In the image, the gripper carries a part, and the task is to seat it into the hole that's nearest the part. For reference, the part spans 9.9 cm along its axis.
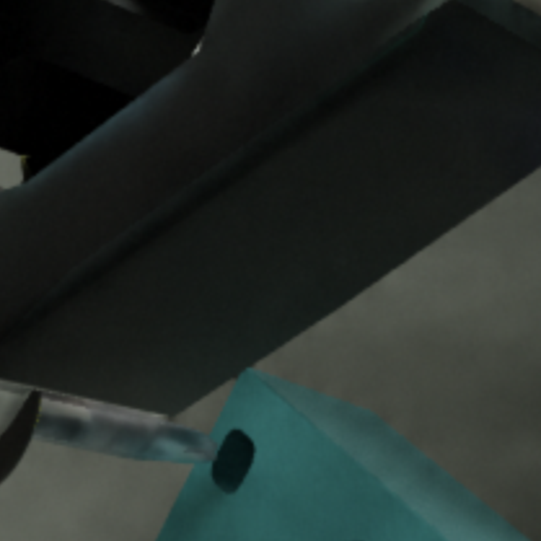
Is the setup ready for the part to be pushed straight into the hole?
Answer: No. Tilt the part's tail end 4° toward the top of the picture and 11° further from the camera, pivoting on its leading end. Then guide it straight in.
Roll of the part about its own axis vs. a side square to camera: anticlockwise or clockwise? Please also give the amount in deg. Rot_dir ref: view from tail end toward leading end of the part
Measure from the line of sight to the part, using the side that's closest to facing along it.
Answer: 4° anticlockwise
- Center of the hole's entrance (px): (232, 461)
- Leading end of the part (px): (211, 451)
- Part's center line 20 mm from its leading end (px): (98, 426)
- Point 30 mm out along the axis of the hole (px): (39, 397)
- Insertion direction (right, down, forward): [0.81, 0.29, 0.51]
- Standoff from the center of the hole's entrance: 3.1 mm
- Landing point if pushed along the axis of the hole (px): (230, 457)
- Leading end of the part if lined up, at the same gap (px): (213, 454)
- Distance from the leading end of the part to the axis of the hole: 0.7 mm
